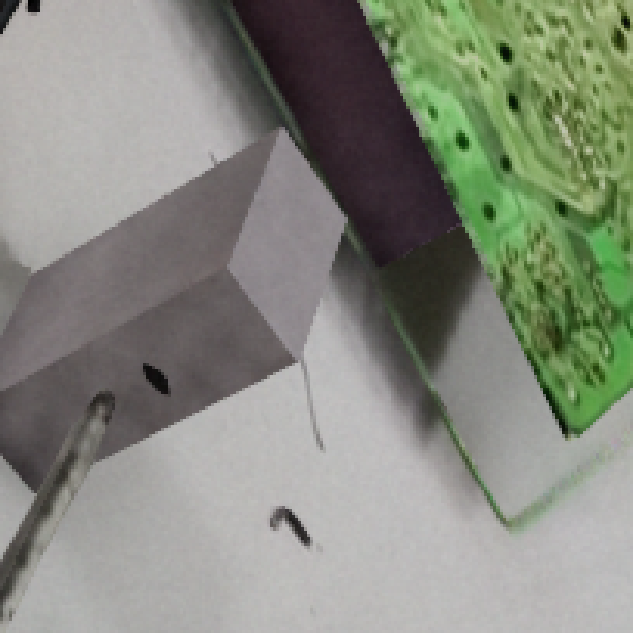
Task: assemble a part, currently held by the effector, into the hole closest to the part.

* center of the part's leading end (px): (109, 394)
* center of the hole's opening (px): (157, 378)
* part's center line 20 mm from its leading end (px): (64, 480)
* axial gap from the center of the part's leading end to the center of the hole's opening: 11.1 mm
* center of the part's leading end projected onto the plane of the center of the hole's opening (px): (127, 350)
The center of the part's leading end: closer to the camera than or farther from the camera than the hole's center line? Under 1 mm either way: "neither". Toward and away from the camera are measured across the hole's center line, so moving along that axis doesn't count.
closer
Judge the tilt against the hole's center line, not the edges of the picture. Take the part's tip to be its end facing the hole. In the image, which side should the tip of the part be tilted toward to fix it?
Left
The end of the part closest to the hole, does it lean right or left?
It leans right.
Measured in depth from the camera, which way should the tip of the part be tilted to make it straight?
Away from the camera
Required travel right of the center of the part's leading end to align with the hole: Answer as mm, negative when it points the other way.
5.5
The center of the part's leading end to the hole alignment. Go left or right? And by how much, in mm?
5.5 mm right
